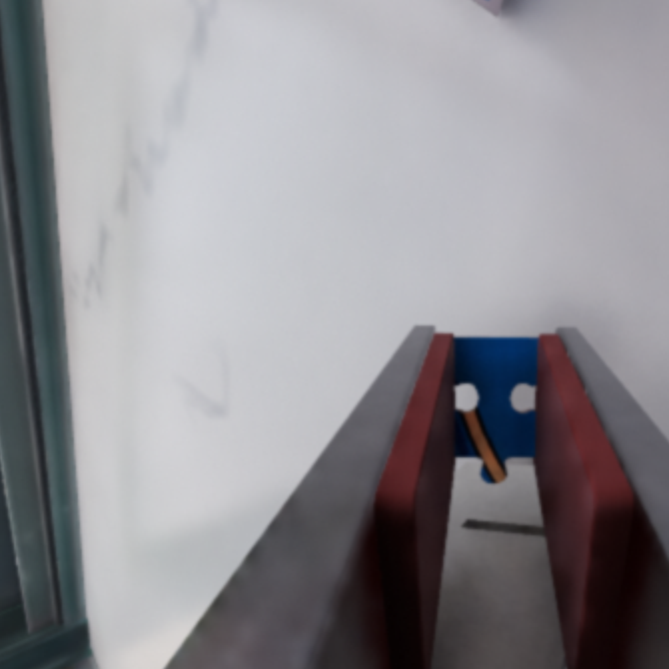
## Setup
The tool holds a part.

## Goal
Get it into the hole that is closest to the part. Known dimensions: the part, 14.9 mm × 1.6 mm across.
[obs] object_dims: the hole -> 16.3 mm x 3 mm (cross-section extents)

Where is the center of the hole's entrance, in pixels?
(508, 527)
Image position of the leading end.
(493, 482)
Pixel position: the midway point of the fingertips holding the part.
(495, 397)
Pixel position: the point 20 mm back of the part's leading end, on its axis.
(494, 366)
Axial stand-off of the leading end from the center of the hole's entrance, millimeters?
7.3 mm
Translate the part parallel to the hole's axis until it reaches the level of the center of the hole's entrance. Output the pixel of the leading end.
(496, 522)
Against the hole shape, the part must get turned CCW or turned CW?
CW
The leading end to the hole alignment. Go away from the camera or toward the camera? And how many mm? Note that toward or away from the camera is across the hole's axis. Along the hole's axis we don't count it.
toward, 2.4 mm
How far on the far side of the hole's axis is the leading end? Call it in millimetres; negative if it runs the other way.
2.4
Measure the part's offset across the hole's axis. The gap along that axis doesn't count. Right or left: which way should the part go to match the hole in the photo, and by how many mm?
Right, 1.9 mm
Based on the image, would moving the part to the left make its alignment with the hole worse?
Yes
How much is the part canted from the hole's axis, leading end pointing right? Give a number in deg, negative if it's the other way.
-4
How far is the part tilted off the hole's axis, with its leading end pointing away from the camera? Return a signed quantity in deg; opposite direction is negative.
0
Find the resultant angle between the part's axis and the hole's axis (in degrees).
5 deg
